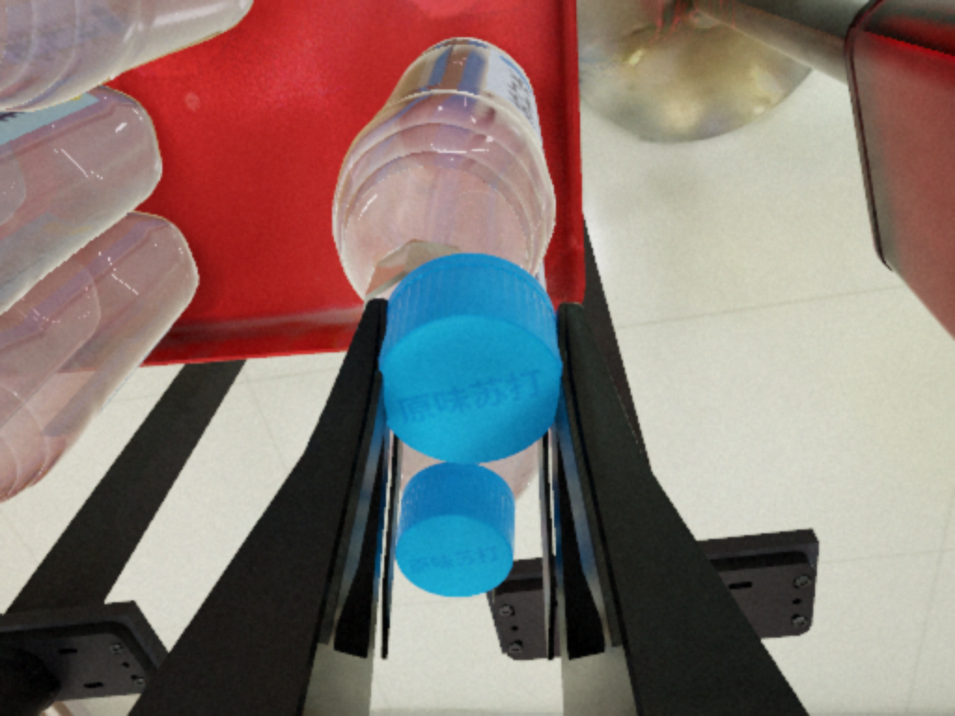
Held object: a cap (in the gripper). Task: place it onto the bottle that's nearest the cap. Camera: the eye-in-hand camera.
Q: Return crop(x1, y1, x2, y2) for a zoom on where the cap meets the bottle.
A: crop(300, 100, 740, 540)
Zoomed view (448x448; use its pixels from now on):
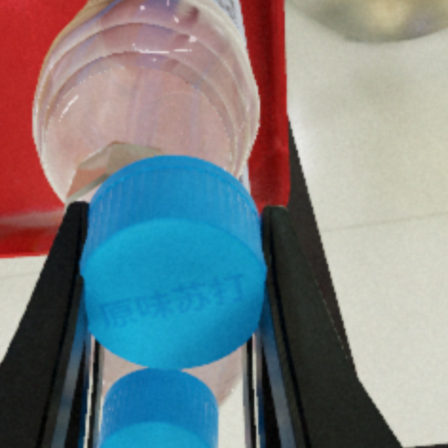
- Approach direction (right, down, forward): [0.03, -0.53, 0.85]
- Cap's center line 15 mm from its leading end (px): [172, 285]
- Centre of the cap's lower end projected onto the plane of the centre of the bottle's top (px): [175, 196]
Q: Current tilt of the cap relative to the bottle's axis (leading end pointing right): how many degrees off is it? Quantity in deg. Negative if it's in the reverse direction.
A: -3
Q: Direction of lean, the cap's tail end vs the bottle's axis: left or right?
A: Right
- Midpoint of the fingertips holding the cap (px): [172, 228]
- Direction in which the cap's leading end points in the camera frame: [-0.02, -0.57, 0.82]
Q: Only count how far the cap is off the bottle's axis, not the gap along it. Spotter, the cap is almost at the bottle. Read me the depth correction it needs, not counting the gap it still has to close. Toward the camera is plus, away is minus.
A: -9.4 mm
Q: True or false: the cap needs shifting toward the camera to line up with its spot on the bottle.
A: False
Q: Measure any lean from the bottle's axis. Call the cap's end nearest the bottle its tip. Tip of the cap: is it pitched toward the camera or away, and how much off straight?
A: Toward, 2°
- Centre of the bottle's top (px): [122, 231]
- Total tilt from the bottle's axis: 4°
